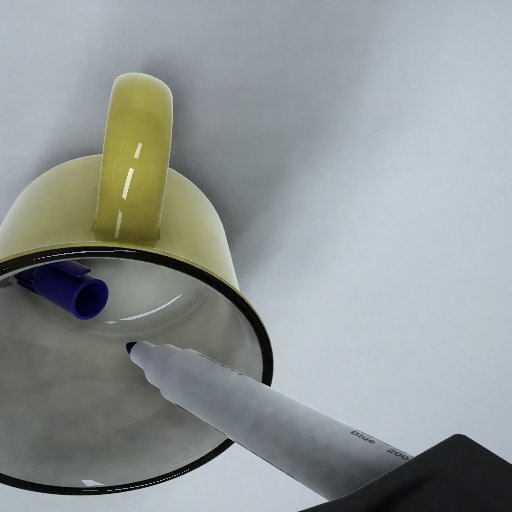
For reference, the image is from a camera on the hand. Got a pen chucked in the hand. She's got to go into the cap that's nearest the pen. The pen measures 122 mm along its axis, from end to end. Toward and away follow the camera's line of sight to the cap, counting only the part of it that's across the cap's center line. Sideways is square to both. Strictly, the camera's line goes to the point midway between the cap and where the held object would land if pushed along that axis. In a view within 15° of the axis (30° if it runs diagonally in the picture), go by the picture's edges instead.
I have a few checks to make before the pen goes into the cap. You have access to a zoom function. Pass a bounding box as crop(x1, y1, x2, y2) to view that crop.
crop(50, 190, 250, 390)
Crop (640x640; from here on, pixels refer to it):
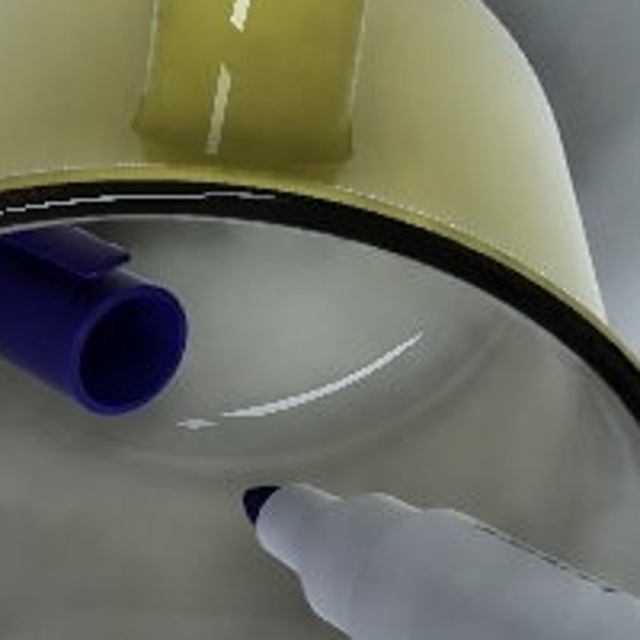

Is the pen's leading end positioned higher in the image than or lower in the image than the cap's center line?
Lower

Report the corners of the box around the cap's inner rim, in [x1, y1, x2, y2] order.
[79, 296, 180, 405]

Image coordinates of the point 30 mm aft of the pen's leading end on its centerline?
(430, 596)

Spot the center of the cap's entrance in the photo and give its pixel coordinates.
(131, 351)

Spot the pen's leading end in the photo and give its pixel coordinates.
(248, 496)

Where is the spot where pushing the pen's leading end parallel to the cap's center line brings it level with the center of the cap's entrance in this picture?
(94, 407)

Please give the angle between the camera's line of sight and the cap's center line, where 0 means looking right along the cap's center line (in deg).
43°

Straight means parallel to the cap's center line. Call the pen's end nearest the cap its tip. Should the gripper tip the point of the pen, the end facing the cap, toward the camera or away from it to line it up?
Toward the camera

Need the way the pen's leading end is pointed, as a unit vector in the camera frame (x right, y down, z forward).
[-0.73, -0.16, 0.66]

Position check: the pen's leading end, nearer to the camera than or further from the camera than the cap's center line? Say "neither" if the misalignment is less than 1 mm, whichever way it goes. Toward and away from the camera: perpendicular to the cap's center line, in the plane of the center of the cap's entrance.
neither

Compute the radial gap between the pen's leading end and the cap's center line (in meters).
0.007 m
